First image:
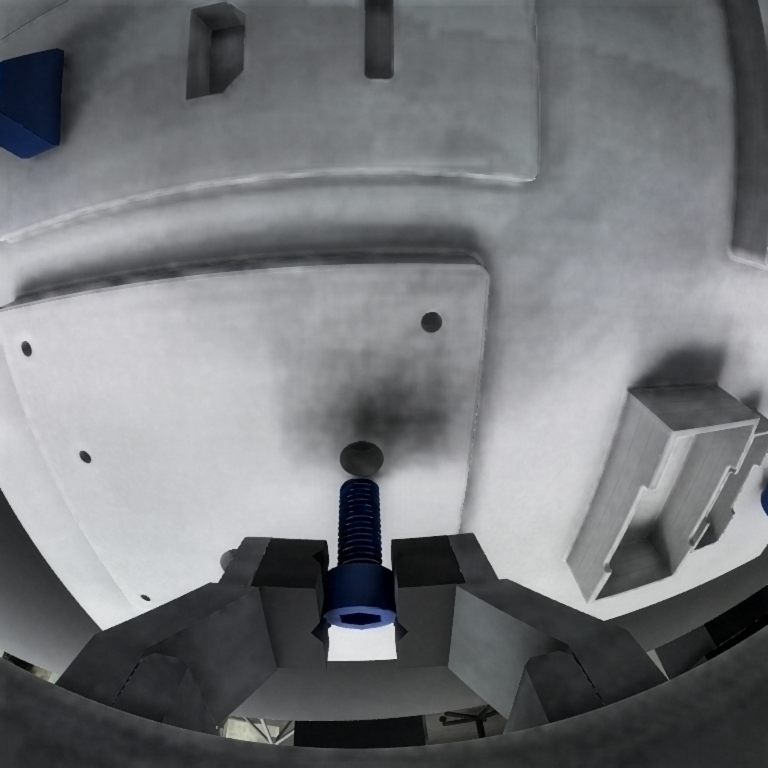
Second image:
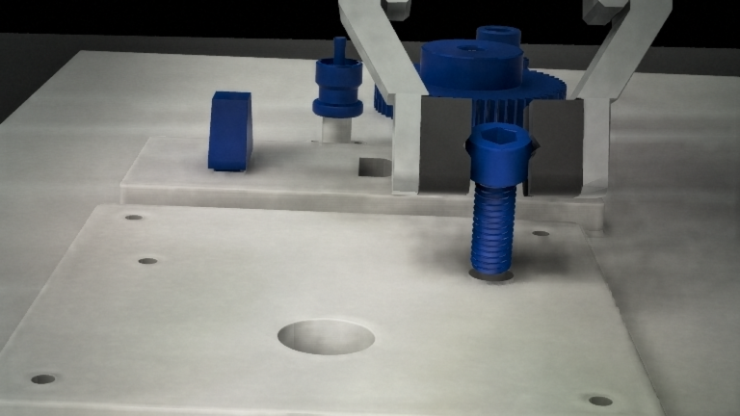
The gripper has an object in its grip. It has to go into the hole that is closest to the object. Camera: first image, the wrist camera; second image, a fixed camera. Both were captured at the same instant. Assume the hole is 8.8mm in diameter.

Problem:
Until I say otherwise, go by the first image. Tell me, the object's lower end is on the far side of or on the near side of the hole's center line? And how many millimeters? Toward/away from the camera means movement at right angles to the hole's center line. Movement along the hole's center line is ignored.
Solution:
Far side, 4.8 mm

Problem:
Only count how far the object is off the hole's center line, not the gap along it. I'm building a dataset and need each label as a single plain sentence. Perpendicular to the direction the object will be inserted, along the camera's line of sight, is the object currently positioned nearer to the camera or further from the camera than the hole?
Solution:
It is positioned further from the camera.

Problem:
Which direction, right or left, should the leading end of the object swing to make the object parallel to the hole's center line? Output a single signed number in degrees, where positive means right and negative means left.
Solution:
-1

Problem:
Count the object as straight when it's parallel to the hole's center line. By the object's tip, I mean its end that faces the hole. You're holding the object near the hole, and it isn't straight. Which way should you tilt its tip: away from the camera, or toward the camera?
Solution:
away

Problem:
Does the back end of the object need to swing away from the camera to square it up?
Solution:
No
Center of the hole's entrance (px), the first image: [361, 459]
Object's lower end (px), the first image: [359, 488]
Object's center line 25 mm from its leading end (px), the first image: [360, 602]
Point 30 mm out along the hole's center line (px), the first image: [365, 578]
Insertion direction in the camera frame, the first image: [-0.06, -0.44, 0.90]
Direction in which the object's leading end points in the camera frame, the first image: [-0.04, -0.61, 0.79]
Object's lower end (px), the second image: [490, 263]
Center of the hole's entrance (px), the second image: [491, 273]
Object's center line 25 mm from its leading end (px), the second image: [498, 150]
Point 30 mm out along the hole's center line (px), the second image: [500, 129]
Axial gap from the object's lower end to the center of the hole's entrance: 3.6 mm
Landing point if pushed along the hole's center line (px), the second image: [489, 281]
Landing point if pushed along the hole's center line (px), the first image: [359, 477]

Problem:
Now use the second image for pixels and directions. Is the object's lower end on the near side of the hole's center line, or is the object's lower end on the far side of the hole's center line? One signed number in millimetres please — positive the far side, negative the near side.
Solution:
-4.8

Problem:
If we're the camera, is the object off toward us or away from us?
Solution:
toward us

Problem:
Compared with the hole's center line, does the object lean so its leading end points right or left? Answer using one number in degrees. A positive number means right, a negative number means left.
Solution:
0
